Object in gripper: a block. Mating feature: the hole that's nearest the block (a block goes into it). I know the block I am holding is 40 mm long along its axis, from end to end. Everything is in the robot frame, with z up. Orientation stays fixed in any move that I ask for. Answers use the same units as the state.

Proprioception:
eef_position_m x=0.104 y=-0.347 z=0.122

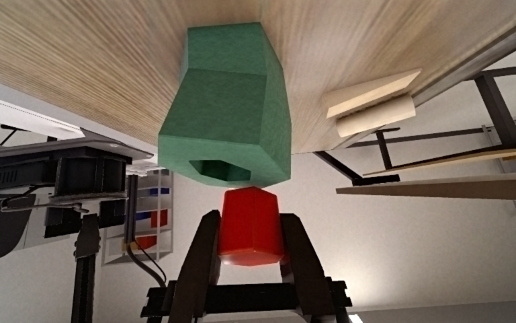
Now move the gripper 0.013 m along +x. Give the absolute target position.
x=0.117 y=-0.347 z=0.122
